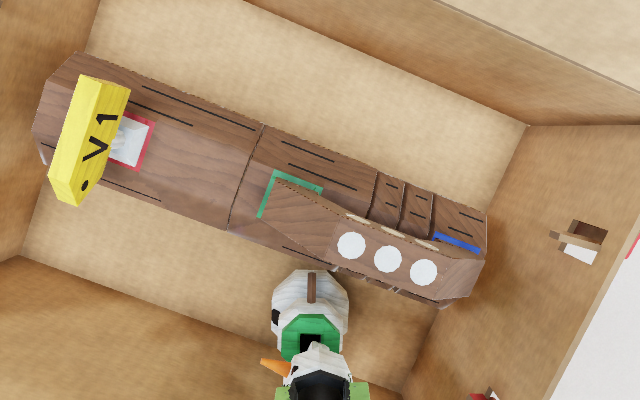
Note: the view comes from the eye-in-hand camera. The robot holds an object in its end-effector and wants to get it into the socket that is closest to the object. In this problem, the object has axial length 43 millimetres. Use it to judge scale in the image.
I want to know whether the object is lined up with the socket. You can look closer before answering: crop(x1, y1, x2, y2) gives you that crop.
crop(270, 300, 370, 400)
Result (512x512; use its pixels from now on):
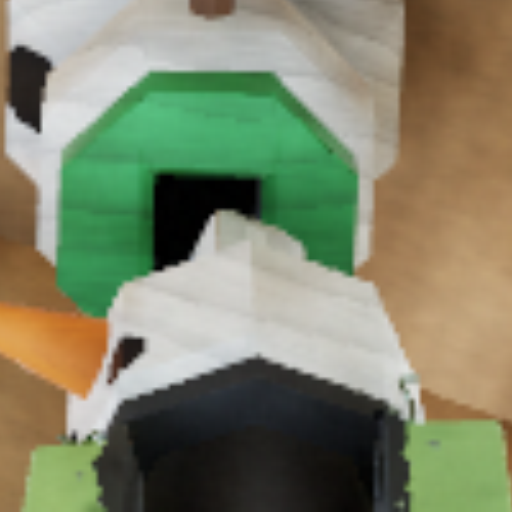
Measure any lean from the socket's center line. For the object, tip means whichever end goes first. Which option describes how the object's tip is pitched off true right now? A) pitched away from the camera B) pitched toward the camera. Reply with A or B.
B
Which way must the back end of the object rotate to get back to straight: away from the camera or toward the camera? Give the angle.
Toward the camera, 9°
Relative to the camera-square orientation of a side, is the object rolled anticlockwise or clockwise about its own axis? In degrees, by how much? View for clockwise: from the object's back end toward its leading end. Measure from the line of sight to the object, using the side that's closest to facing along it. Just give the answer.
26 degrees clockwise
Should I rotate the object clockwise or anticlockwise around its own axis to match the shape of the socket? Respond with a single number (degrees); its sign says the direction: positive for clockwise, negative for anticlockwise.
-22
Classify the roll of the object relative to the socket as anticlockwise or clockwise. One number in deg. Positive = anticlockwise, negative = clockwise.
-22
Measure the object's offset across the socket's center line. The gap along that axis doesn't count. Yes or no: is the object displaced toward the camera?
Yes
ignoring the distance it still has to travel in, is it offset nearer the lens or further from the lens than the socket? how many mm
nearer the lens, 0.8 mm
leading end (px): [238, 244]
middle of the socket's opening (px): [207, 233]
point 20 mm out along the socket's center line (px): [209, 364]
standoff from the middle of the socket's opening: 0.36 cm
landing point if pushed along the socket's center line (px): [237, 222]
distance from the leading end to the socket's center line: 0.26 cm
